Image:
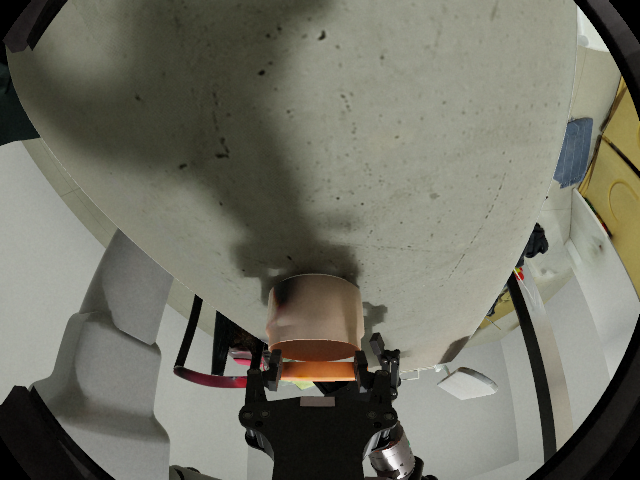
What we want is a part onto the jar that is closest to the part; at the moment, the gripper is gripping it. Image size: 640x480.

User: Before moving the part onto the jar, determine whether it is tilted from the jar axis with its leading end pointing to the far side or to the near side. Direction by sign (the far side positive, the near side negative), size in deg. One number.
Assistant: -7
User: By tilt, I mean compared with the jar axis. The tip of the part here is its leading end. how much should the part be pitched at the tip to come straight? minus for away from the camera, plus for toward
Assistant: -7°
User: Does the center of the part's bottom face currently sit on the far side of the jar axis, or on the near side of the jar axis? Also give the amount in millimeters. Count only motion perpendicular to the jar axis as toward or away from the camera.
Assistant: Unclear from this view: probably between 7.0 mm to the far side and 22.0 mm to the far side. A closer look or another angle would help.
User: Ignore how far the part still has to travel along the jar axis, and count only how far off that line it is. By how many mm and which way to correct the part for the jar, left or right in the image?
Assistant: 4.2 mm left
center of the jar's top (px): (314, 352)
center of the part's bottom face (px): (319, 365)
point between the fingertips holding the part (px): (318, 361)
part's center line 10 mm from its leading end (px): (319, 376)
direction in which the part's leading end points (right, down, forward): [0.00, -0.84, 0.54]
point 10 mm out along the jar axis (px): (314, 362)
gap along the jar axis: 10.2 mm
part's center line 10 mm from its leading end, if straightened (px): (319, 376)
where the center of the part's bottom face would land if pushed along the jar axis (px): (319, 355)
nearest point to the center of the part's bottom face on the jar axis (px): (314, 363)
